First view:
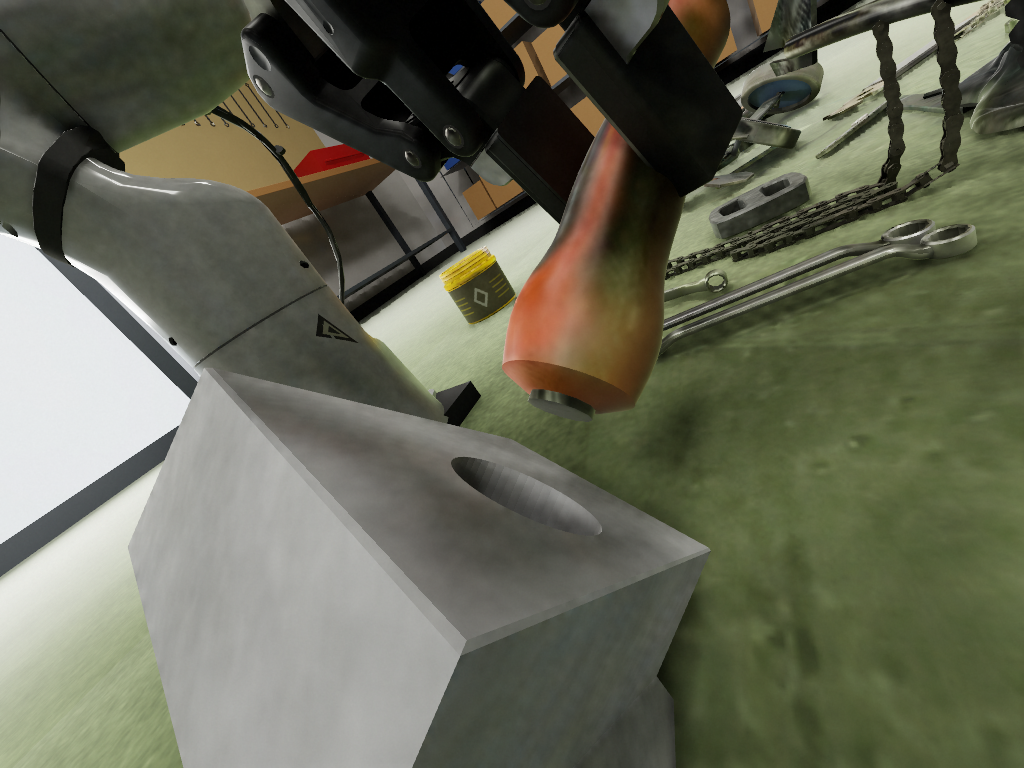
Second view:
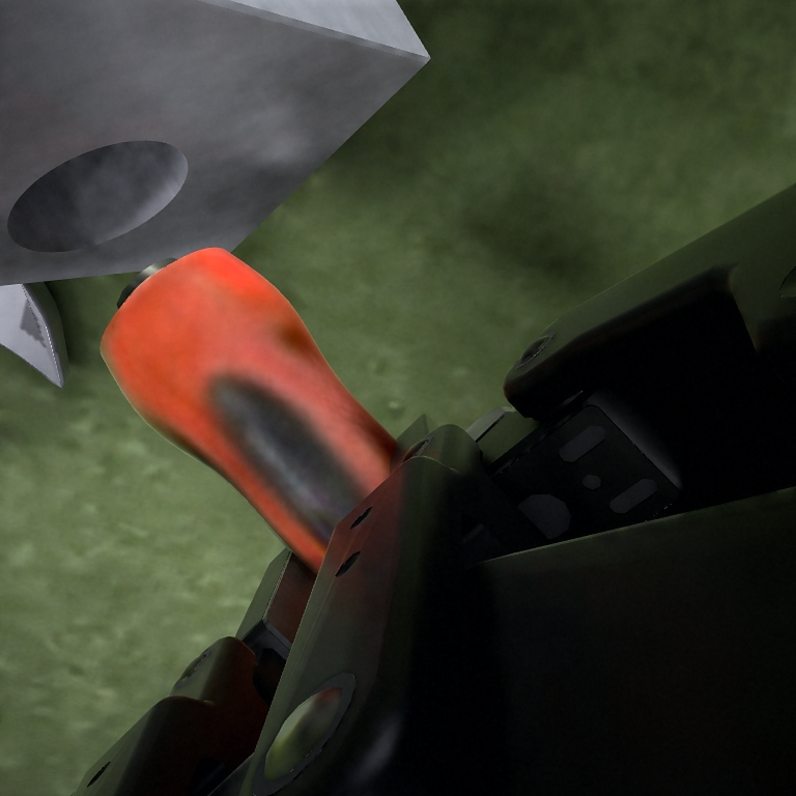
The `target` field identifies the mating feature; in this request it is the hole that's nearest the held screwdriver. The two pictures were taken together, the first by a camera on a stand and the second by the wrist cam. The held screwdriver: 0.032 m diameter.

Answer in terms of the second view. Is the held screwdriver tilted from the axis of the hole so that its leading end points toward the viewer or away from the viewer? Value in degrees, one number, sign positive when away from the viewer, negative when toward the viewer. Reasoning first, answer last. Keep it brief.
If it were straight, the held screwdriver would be seen about 70° from end-on
It's seen about 67° from end-on
Its back end leans 70 - 67 = 3° toward the viewer, so its leading end points away from the viewer
Answer: 3
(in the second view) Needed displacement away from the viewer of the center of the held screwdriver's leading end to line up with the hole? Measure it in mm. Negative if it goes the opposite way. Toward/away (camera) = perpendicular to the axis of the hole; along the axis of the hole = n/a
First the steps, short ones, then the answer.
The second view: leading end at (149, 286), hole at (102, 200)
The first view: leading end at (559, 410), hole at (525, 491)
Let g be the gap along the axis, d the offset away from the second view's camera, and s the offset to the right in the second view
s ≈ 0.0 mm
In the second view it looks 16.1 mm out along the axis: 0.9 g + 0.45 d = 16.1
In the first view it looks -0.3 mm across the axis (right is positive): 0.97 d - 0.24 s = -0.3
Solving: g = 18.0 mm, d = -0.3 mm
Answer: 0.3
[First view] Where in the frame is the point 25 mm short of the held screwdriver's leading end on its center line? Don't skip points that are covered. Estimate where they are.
(592, 303)
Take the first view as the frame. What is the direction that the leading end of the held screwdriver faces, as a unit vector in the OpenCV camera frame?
[-0.31, 0.93, -0.21]
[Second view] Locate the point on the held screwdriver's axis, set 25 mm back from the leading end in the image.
(244, 388)
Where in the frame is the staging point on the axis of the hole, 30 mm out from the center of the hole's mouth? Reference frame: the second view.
(181, 344)
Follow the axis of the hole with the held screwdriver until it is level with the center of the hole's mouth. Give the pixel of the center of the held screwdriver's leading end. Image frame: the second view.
(101, 199)
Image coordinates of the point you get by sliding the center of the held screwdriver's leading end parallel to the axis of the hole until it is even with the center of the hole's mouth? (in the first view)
(524, 491)
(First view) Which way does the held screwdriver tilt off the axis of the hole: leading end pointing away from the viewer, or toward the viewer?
Toward
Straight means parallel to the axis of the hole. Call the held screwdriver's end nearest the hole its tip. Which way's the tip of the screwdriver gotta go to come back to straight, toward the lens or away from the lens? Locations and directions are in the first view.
Away
